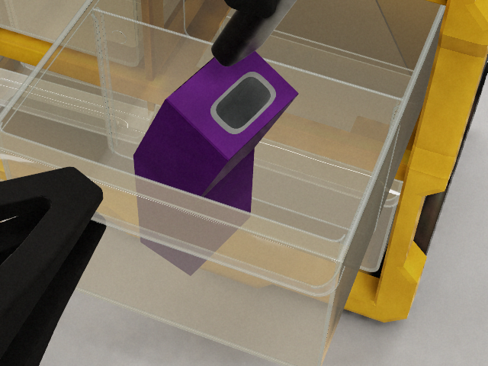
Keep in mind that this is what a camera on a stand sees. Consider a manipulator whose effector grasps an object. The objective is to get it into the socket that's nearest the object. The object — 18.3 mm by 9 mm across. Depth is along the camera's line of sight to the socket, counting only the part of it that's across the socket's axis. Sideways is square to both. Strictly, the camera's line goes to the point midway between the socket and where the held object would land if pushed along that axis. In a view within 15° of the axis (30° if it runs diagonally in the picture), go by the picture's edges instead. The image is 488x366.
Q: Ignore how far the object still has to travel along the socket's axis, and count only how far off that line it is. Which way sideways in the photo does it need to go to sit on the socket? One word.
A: right
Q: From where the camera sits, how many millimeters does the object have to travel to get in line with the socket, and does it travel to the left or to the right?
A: 11.4 mm, to the right
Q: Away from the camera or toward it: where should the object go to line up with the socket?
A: Toward it
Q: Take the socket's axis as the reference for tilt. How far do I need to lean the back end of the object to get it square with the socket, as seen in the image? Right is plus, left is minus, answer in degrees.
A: -2°
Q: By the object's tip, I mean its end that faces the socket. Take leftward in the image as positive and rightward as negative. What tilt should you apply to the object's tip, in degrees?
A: -2°
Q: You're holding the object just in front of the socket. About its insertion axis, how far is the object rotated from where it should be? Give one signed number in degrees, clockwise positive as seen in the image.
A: +7°
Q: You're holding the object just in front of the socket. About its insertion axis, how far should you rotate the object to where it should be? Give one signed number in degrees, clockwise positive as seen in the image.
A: -7°
